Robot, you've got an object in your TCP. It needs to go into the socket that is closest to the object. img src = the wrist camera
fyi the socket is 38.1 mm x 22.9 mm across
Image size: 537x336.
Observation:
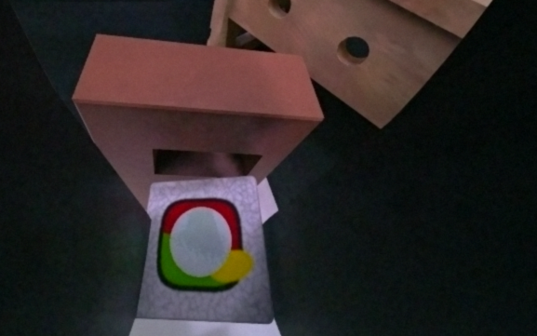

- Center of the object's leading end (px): (206, 189)
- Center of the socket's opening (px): (204, 165)
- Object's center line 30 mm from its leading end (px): (207, 287)
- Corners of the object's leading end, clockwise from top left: (150, 182), (255, 174), (256, 195), (169, 199)
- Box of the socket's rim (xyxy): [152, 148, 263, 178]
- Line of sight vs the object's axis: 71.1 degrees
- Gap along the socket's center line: 0.79 cm
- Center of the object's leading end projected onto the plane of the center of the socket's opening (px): (206, 169)
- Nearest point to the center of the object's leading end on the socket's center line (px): (204, 185)
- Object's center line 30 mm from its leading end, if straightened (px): (208, 287)
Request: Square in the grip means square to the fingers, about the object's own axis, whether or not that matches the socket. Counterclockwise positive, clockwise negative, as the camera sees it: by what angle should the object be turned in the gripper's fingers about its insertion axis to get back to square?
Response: -13.3°
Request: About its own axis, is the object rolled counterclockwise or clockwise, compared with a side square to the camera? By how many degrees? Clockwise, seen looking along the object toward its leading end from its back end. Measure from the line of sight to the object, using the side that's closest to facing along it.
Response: Counterclockwise, 10.4 degrees
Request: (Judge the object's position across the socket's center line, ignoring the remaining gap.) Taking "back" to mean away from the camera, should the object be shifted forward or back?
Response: forward
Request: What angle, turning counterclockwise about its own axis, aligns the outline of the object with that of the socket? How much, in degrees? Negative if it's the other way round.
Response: -19.3
